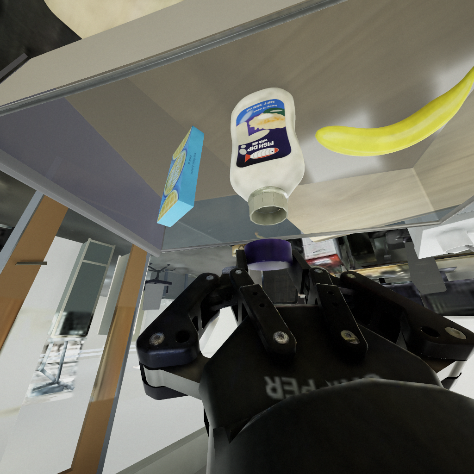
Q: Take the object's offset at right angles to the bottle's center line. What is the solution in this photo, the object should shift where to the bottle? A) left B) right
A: B
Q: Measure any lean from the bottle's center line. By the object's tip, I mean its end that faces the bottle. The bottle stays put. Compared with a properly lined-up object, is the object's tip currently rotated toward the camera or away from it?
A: The tip is rotated 5.3° toward the camera.
